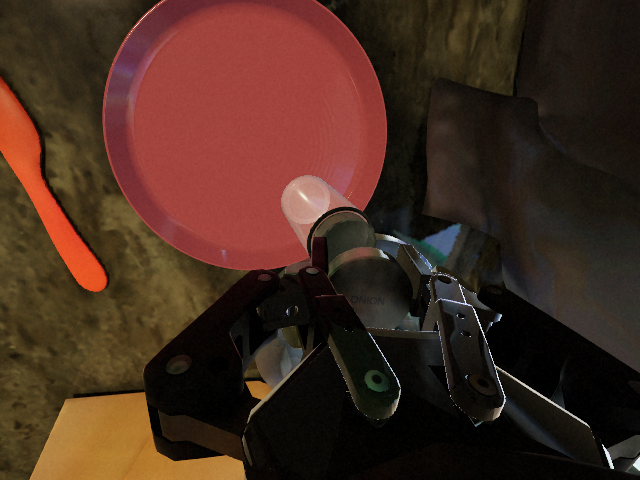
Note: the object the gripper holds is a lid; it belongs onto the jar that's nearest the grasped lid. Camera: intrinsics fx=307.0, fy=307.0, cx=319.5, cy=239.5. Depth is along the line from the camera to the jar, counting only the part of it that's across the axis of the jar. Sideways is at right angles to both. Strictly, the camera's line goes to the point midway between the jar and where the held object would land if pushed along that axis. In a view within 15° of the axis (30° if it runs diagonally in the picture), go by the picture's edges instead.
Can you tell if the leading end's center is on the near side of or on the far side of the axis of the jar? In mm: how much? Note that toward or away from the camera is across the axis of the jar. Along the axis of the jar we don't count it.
far side, 3.5 mm

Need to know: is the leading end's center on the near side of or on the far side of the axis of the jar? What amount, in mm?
far side, 3.5 mm

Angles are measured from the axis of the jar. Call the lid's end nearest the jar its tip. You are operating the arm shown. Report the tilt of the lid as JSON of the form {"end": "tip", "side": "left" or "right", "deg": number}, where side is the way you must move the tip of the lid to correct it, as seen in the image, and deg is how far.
{"end": "tip", "side": "left", "deg": 8}

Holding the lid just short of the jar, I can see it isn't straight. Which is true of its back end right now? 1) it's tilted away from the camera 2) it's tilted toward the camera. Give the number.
2

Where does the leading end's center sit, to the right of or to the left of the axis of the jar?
left
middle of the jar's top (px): (347, 247)
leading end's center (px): (362, 287)
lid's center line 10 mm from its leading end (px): (366, 297)
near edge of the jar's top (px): (330, 226)
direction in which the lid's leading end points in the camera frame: [-0.03, -0.31, 0.95]
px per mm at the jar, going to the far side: 1.4
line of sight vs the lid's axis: 29 degrees
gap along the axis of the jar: 29.6 mm
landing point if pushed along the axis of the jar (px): (341, 259)
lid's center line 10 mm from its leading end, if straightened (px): (371, 298)
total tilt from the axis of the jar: 18 degrees
